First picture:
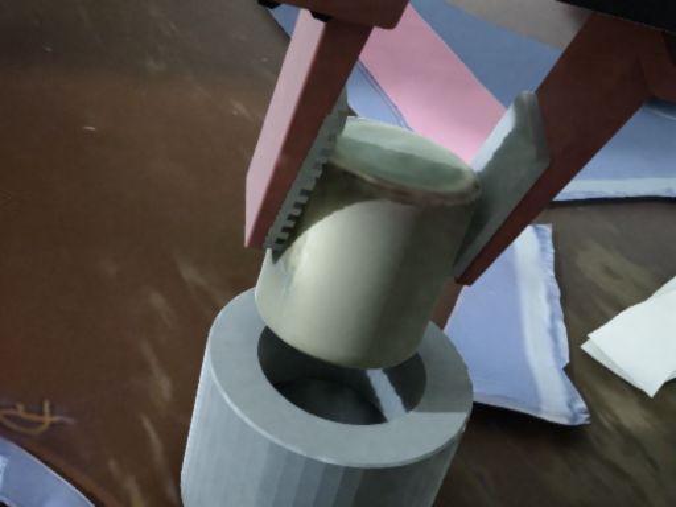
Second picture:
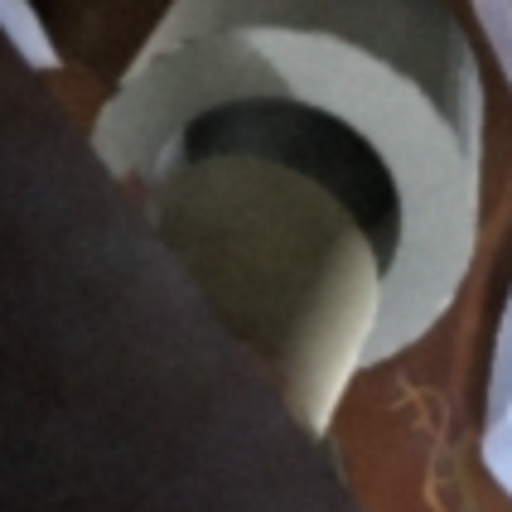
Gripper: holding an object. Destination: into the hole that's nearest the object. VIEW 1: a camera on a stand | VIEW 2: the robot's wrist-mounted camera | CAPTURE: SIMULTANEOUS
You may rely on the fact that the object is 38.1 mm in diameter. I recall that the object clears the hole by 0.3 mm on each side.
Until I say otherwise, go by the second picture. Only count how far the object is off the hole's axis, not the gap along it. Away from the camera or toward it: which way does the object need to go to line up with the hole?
toward

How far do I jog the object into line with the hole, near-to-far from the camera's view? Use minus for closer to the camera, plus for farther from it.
-5 mm

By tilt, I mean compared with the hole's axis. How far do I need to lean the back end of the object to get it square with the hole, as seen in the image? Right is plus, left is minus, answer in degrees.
7.9°

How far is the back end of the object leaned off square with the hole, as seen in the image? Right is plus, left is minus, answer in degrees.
-7.9°

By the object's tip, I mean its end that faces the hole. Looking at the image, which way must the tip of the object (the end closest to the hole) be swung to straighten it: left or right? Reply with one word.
left

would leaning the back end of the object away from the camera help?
no

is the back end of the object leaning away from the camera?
yes
